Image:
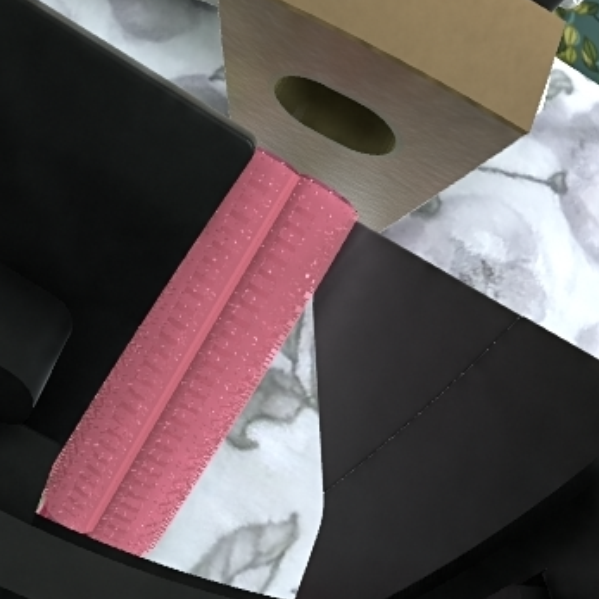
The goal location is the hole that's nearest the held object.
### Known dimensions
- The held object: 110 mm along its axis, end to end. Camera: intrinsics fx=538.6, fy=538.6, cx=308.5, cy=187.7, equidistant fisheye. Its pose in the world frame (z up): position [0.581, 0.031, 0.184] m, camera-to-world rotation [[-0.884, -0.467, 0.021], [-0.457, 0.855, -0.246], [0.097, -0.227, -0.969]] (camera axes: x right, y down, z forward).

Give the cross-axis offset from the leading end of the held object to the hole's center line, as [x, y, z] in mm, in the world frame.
[-0.2, 0.0, -8.5]
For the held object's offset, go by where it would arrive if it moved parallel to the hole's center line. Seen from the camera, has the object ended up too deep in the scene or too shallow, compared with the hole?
Too shallow
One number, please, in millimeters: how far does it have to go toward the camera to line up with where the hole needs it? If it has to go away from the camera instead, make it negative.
-8.5 mm
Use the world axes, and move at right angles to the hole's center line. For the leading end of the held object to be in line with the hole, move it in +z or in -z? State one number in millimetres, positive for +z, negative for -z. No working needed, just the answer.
-8.5
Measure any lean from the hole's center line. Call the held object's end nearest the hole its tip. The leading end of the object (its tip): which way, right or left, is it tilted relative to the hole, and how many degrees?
Right, 2°
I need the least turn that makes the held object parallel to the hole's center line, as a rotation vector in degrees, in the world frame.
[8, 0, 3]
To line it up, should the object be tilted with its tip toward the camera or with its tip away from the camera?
Tilt it 8° with its tip away from the camera.
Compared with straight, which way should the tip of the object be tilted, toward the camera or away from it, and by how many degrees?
Away from the camera, 8°
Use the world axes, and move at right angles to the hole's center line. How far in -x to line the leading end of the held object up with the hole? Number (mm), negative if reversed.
0.2
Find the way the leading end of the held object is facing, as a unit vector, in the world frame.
[-0.05, -0.99, 0.14]
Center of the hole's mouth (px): (333, 117)
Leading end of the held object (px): (298, 176)
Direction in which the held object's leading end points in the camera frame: [0.51, -0.86, 0.10]
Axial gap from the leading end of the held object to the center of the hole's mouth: 17.4 mm
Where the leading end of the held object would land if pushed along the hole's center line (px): (338, 102)
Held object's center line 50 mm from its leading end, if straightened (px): (173, 410)
